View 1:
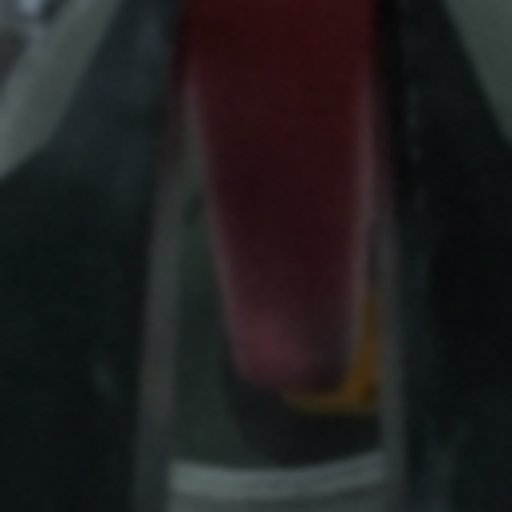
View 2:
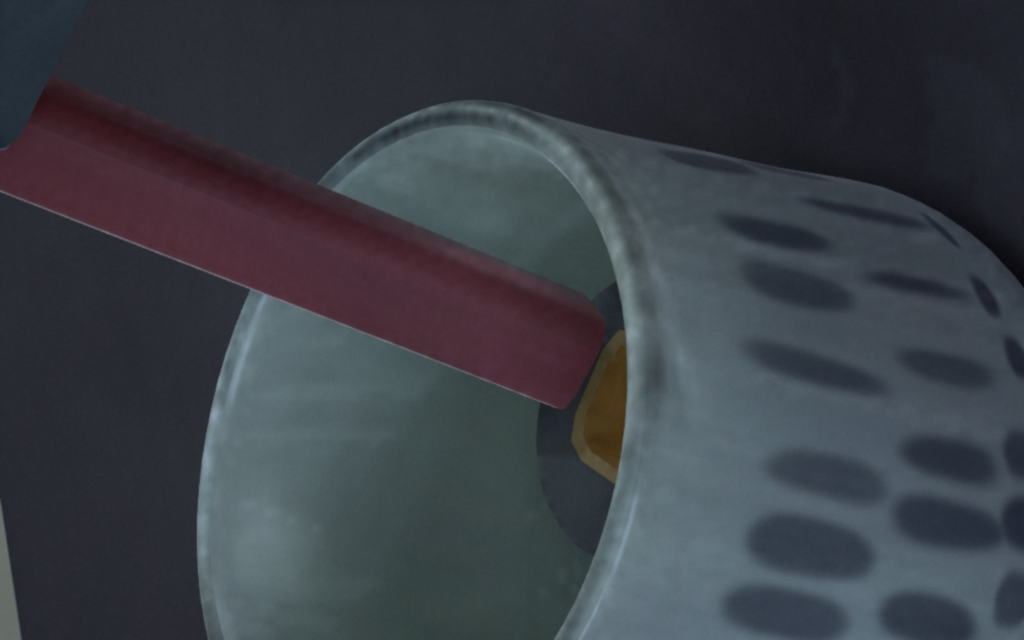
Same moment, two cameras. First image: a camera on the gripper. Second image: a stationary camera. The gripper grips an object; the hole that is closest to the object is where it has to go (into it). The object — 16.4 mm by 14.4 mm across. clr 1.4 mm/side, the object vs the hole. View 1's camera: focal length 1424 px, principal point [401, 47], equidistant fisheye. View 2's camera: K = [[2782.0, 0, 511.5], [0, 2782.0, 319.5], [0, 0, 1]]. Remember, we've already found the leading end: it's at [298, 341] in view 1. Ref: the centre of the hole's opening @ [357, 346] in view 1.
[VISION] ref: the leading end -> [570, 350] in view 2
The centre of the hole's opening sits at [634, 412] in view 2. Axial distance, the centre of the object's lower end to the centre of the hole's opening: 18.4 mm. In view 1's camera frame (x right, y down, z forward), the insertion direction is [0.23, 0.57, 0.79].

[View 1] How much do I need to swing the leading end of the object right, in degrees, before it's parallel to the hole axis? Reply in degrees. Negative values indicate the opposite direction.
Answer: 16
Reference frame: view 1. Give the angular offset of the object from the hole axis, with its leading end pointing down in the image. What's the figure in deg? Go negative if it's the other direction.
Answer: -4
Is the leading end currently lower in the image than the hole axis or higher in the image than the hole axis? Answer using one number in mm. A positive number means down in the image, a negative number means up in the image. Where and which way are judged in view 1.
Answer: 7
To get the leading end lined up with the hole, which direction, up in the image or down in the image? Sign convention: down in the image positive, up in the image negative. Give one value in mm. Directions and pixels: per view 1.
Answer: -7
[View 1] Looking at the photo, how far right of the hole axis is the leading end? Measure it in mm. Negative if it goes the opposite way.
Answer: -3
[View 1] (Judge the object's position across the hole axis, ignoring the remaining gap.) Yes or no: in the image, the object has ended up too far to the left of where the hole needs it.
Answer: Yes
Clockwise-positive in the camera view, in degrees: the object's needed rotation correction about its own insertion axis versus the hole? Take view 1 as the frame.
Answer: -7°
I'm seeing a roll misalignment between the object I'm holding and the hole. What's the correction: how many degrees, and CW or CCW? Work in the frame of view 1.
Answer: 7° CCW
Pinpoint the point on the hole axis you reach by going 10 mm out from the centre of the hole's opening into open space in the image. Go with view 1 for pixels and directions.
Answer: [339, 319]
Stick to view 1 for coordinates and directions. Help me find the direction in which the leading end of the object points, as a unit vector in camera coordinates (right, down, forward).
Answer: [-0.05, 0.53, 0.85]
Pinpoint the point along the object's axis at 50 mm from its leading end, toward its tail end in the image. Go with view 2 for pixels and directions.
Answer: [252, 223]
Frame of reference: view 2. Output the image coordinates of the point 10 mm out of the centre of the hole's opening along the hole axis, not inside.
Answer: [584, 399]
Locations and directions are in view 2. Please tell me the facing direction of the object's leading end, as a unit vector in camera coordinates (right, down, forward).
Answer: [0.85, 0.34, 0.40]
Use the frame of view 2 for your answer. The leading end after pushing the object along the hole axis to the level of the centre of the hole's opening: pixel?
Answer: [664, 376]
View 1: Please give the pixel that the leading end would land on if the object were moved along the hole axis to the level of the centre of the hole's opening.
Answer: [334, 390]
